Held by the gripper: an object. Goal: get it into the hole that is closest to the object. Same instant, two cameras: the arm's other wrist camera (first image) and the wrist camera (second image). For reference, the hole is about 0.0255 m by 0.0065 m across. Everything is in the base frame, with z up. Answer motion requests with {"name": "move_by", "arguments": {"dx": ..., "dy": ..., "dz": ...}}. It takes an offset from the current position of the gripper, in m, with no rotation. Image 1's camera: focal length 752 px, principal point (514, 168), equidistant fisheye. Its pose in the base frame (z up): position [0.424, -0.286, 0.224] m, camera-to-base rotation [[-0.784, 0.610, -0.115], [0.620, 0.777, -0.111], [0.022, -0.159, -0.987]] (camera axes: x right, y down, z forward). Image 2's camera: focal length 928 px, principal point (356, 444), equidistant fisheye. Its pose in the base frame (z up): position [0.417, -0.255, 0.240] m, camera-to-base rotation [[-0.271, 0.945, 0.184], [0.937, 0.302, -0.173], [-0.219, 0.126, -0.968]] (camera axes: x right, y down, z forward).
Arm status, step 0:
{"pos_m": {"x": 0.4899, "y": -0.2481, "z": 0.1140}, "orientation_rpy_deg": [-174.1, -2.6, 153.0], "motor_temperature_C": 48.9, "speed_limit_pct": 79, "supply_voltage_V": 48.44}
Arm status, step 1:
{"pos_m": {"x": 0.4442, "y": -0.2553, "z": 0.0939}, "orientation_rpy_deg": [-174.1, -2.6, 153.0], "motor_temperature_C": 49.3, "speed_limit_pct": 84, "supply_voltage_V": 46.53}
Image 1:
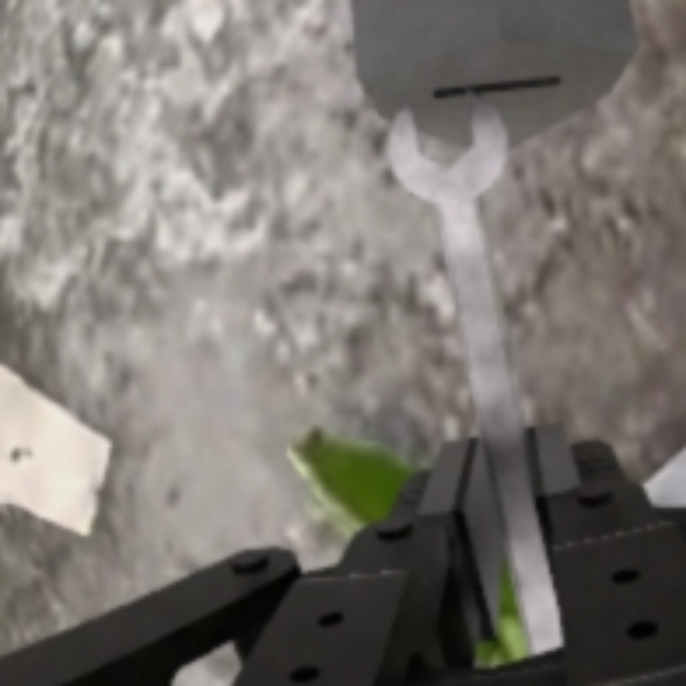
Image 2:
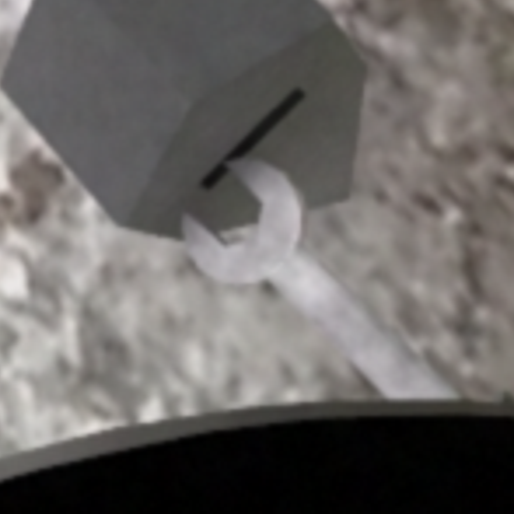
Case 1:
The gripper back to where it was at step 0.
{"name": "move_by", "arguments": {"dx": 0.0457, "dy": 0.0072, "dz": 0.0201}}
